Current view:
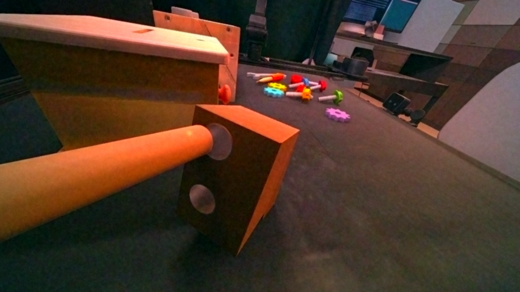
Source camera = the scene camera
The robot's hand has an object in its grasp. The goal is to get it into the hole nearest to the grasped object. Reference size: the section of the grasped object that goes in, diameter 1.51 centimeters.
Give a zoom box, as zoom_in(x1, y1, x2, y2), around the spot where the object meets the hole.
zoom_in(50, 30, 250, 230)
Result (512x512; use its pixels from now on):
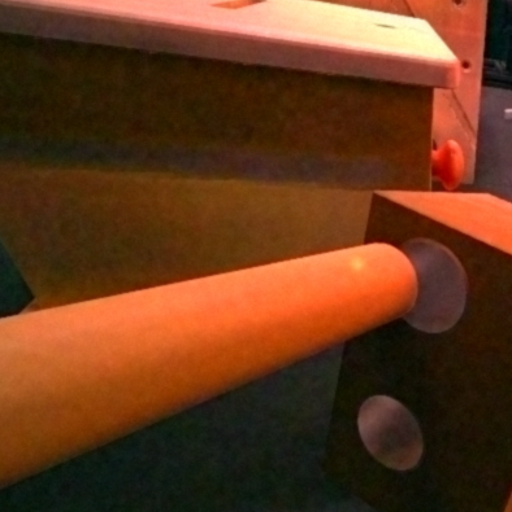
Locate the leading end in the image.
[393, 278]
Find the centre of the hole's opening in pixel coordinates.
[425, 288]
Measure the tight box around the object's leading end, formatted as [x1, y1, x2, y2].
[365, 242, 422, 313]
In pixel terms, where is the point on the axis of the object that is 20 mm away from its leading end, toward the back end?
[299, 309]
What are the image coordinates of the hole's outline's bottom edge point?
[438, 333]
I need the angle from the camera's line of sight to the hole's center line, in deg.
39
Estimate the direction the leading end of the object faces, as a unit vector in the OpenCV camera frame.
[0.42, -0.27, 0.87]
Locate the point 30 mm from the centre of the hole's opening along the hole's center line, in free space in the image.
[278, 332]
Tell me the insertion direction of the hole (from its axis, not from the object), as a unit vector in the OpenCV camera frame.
[0.39, -0.20, 0.90]
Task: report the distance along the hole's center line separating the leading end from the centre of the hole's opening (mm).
1
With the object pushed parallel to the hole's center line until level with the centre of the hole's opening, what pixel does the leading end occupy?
[398, 277]
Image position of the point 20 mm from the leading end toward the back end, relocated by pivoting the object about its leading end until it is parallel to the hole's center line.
[301, 300]
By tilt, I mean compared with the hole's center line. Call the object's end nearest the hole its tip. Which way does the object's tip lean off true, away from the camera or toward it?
Toward
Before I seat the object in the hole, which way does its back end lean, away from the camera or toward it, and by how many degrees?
Away from the camera, by 3 degrees.
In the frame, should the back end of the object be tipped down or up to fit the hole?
up
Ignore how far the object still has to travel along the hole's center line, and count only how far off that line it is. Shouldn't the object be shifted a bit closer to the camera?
Yes
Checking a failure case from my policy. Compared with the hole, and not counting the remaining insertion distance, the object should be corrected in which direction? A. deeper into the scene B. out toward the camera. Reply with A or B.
B
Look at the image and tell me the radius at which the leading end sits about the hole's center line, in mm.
7
